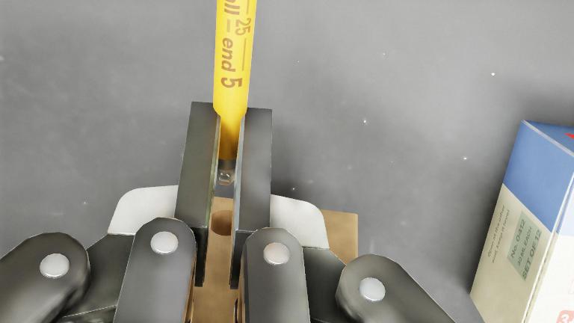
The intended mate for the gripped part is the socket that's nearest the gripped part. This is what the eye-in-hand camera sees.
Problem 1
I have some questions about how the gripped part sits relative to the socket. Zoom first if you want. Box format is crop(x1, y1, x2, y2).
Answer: crop(140, 70, 360, 290)
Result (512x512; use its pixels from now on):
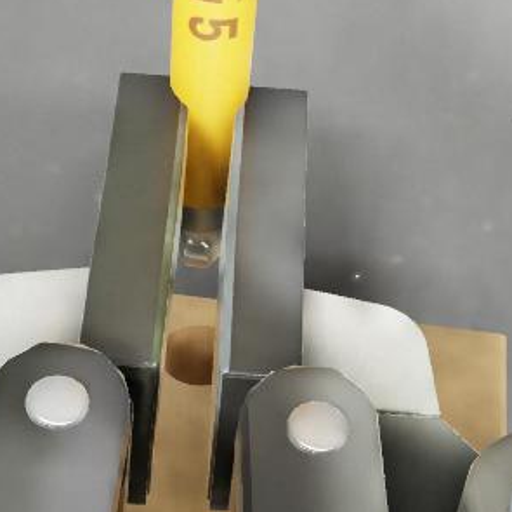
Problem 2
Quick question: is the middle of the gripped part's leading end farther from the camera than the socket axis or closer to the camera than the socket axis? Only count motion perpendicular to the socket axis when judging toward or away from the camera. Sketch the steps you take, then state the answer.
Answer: Leading end at [198, 254], socket at [199, 354]
Gap along the axis ≈ 21.4 mm
Pushed straight in, it lands at [192, 379]
Its miss has a component of 25.1 px closer to the camera
Scale that way ≈ 6.47 px/mm
Offset = 25.1 / 6.47 = 3.9 mm
=> closer
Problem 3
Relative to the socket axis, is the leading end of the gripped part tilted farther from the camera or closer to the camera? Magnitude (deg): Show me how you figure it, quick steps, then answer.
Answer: Leading end at [198, 254]
30 mm back along its center line: [211, 49]
If it were straight, that would be at [208, 37]
The difference has a component of 11.3 px closer to the camera
At about 6.56 px/mm, that's 11.3 / 6.56 = 1.7 mm
Its rear end leans asin(1.7 / 30) = 3° that way, so its leading end points farther from the camera
=> farther, 3°
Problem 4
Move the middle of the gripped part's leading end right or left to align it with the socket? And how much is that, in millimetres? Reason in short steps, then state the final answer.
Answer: Leading end at [198, 254], socket at [199, 354]
Gap along the axis ≈ 21.4 mm
Pushed straight in, it lands at [192, 379]
Its miss has a component of 5.8 px left
Scale that way ≈ 8.38 px/mm
Offset = 5.8 / 8.38 = 0.7 mm
=> right, 0.7 mm
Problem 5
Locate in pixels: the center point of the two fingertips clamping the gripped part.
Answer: [206, 139]
